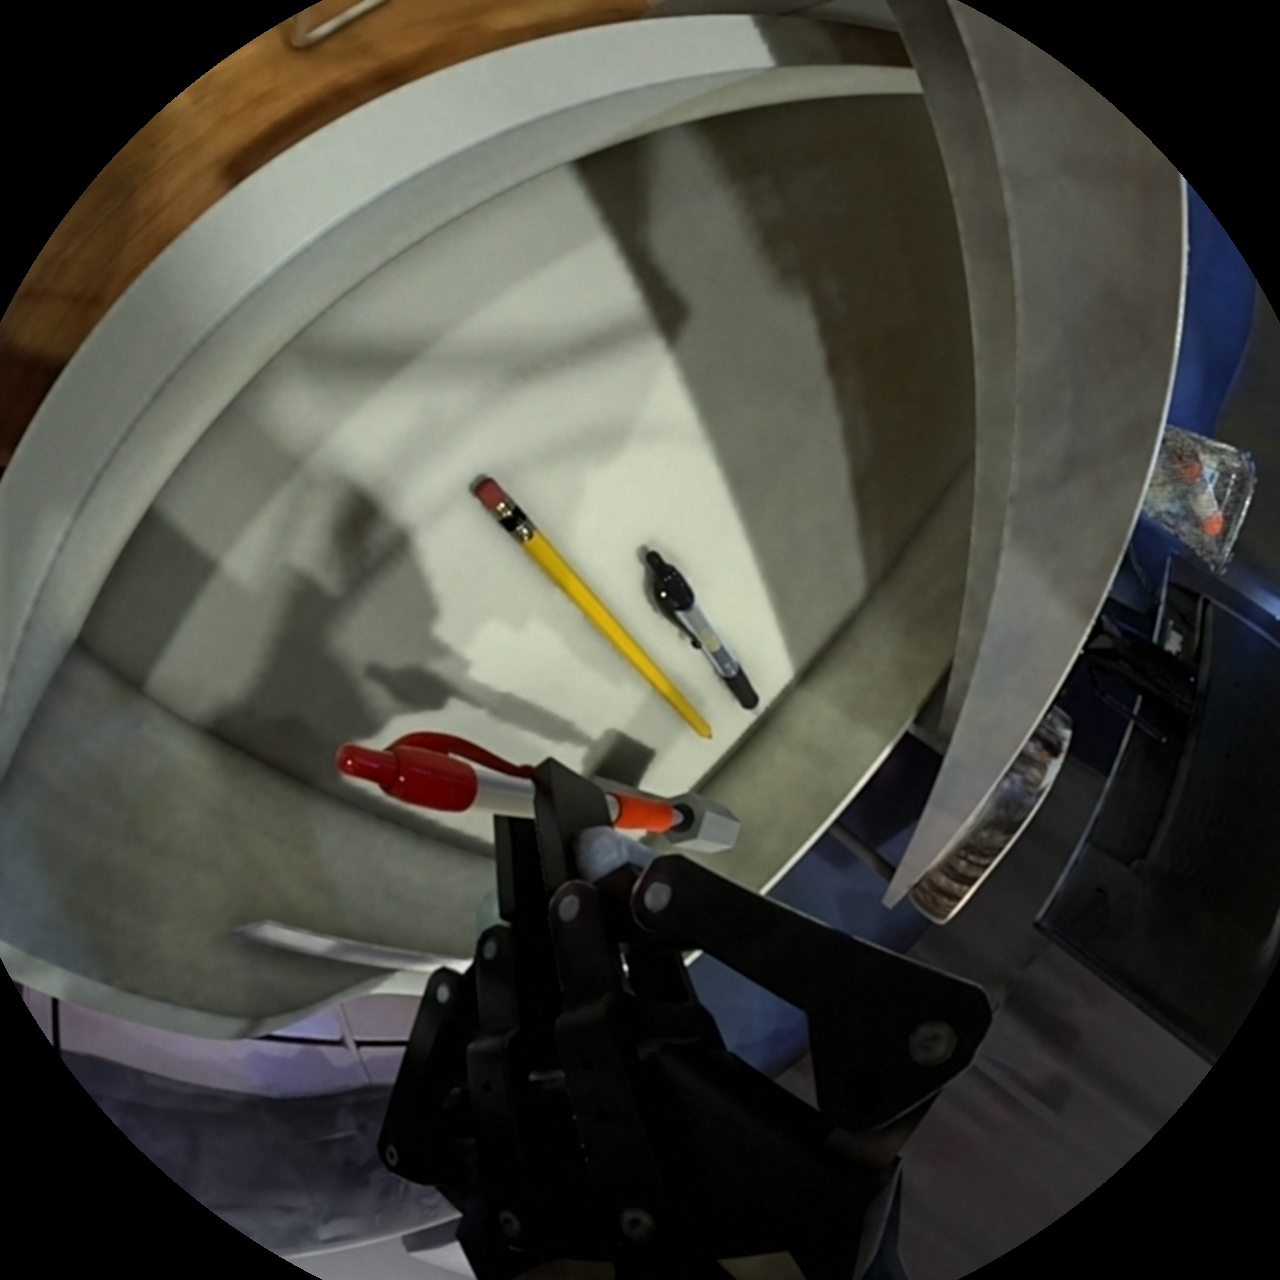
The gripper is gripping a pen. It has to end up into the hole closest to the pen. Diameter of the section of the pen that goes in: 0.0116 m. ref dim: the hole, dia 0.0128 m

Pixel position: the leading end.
[678, 817]

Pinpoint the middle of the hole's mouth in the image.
[680, 818]

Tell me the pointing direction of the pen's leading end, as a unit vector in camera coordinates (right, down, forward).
[0.46, 0.36, 0.81]

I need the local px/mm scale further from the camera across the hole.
2.2

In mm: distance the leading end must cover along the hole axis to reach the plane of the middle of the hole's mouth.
1.4 mm

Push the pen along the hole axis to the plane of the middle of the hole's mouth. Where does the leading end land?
[679, 818]

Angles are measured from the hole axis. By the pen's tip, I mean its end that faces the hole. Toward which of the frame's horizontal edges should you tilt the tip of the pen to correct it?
Toward the bottom edge

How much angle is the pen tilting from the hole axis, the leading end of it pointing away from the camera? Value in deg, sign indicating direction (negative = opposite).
5

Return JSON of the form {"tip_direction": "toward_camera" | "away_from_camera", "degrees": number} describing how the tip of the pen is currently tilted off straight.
{"tip_direction": "away_from_camera", "degrees": 5}
